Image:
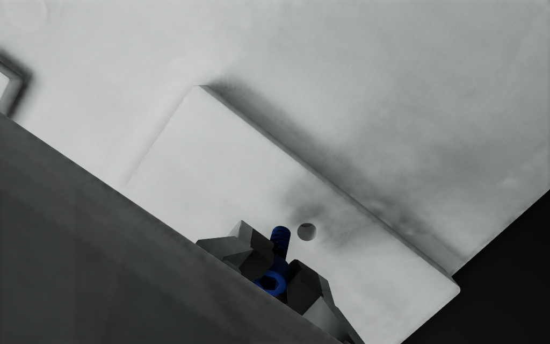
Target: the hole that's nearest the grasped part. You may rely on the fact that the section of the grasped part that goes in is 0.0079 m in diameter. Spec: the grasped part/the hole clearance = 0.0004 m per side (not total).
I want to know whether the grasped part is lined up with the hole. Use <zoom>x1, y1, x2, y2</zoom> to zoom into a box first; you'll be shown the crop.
<zoom>210, 150, 340, 280</zoom>
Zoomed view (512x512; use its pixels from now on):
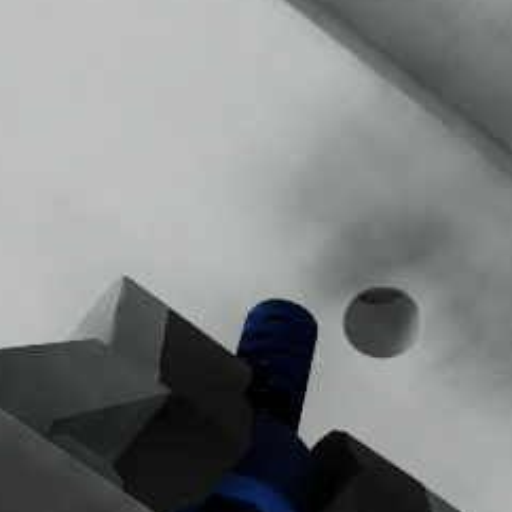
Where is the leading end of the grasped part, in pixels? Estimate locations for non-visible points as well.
(282, 325)
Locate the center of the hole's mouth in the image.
(383, 323)
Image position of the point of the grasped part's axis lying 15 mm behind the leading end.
(257, 423)
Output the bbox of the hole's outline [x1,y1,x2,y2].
[344, 288, 421, 358]
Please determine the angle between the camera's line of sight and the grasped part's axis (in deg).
40
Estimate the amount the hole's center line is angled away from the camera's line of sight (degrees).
27
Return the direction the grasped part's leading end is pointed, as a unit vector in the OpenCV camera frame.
[0.17, -0.46, 0.87]
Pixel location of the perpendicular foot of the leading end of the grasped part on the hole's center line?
(387, 358)
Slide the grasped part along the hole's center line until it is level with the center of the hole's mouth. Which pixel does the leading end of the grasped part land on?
(283, 292)
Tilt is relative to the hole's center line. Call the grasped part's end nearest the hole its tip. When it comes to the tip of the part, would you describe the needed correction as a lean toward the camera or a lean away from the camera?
Away
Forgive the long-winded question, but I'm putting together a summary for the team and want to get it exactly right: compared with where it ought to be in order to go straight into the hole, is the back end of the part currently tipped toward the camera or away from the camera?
Away
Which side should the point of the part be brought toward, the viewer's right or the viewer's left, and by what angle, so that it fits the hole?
The viewer's left, 8°
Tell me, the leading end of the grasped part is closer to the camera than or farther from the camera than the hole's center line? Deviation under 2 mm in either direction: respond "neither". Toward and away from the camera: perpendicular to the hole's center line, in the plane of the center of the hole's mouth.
Closer
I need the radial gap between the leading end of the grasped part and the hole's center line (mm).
12
